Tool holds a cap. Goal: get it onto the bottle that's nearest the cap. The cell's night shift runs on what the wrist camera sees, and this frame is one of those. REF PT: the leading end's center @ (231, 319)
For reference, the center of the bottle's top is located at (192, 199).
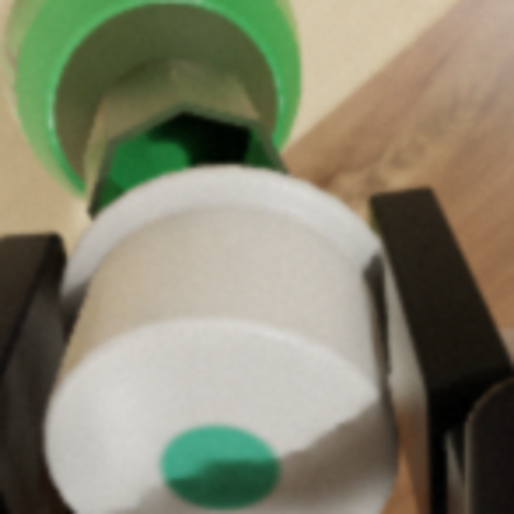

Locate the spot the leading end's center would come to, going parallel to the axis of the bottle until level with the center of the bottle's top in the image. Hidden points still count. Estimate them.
(190, 184)
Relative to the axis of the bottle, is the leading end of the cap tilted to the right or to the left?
Right
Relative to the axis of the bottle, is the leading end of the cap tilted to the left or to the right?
Right
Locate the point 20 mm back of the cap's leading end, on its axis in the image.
(220, 443)
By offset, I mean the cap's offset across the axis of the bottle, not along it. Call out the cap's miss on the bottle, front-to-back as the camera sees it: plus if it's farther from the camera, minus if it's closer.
-2.4 mm
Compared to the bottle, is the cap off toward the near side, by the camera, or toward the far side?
Toward the near side, 2.4 mm.
